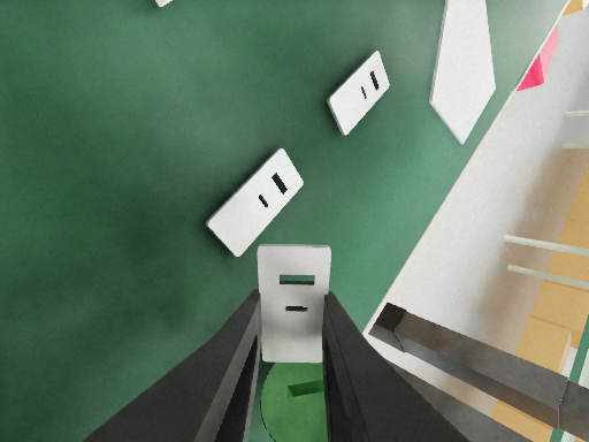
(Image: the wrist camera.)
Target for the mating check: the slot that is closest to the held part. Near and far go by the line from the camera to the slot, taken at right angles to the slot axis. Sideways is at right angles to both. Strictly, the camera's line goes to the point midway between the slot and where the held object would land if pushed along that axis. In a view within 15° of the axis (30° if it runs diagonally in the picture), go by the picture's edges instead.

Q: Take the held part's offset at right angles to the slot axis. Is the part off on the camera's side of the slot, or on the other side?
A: the other side
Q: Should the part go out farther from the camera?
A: No
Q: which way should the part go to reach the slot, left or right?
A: right
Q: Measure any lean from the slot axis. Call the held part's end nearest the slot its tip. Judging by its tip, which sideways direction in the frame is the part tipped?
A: Left
